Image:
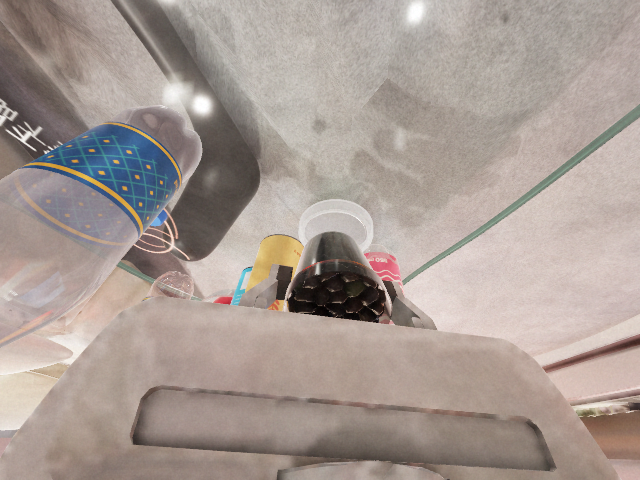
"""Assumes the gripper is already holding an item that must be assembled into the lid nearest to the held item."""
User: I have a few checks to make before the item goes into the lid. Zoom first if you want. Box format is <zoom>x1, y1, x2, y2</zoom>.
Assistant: <zoom>220, 150, 430, 360</zoom>
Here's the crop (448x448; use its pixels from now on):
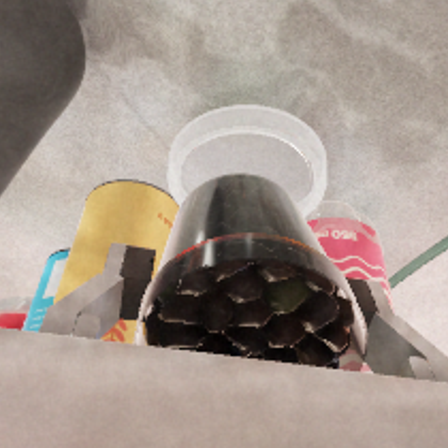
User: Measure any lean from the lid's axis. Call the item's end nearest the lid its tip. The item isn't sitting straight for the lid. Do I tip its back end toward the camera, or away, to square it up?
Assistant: Away
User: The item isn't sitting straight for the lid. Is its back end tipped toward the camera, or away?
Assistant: Toward
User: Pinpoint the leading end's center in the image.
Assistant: (237, 228)
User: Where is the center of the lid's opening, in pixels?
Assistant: (246, 185)
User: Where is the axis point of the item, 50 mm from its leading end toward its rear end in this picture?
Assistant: (246, 313)
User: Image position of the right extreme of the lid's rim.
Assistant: (315, 188)
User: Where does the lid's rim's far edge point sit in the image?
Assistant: (244, 228)
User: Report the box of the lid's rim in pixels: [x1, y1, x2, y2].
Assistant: [177, 133, 315, 228]
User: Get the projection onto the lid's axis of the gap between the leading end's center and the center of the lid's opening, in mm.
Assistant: 23 mm
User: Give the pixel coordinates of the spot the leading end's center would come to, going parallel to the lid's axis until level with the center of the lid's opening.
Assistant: (239, 186)
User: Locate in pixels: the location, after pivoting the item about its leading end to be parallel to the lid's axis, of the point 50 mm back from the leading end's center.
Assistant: (232, 346)
